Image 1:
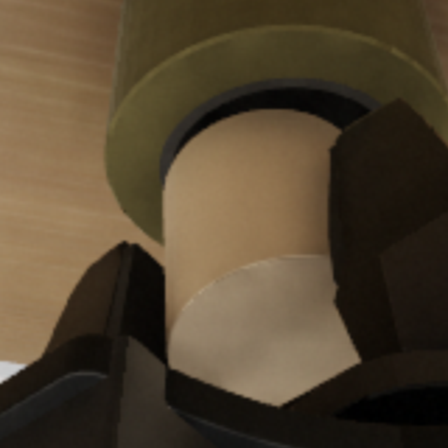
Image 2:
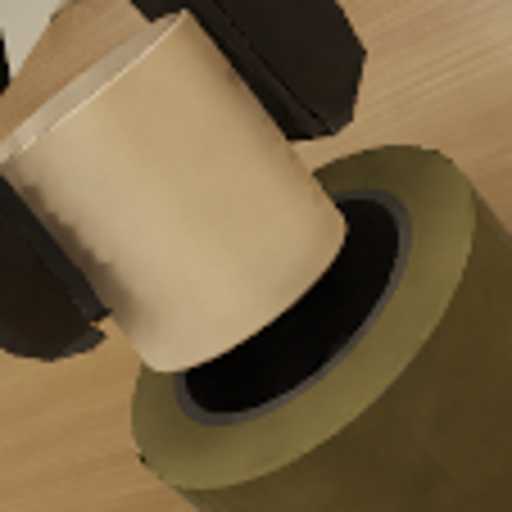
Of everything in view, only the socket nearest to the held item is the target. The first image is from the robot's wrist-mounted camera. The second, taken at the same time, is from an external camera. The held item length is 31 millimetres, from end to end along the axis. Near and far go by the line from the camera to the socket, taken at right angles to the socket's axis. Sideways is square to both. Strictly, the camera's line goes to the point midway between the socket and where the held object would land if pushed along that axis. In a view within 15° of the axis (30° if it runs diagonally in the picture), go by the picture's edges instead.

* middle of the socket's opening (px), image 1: x=283, y=169
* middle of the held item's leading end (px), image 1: x=265, y=192
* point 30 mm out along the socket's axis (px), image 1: x=298, y=345
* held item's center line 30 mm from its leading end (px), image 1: x=289, y=344
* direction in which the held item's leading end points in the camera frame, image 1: [-0.12, -0.57, 0.82]
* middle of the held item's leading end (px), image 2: x=245, y=292
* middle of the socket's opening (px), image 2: x=287, y=302
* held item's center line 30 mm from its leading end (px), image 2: x=87, y=93
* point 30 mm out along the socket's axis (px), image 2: x=111, y=133
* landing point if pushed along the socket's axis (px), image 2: x=268, y=314
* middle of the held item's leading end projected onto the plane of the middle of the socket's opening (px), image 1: x=263, y=170
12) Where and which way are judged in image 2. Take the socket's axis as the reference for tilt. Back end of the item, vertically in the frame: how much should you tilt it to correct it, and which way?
8°, down
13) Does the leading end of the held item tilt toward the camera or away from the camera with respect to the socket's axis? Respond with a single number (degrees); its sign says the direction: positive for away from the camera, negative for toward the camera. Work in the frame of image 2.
-9
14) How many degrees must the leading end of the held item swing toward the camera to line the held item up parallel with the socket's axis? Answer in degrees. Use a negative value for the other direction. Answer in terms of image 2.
-9
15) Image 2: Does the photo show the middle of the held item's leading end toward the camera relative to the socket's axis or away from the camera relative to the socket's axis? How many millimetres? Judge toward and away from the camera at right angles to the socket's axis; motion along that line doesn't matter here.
away, 1.3 mm
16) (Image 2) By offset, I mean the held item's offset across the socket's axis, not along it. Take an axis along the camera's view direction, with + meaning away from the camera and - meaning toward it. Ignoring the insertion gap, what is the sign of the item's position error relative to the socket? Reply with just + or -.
+
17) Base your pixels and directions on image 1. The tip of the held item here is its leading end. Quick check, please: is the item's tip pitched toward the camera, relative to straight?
No
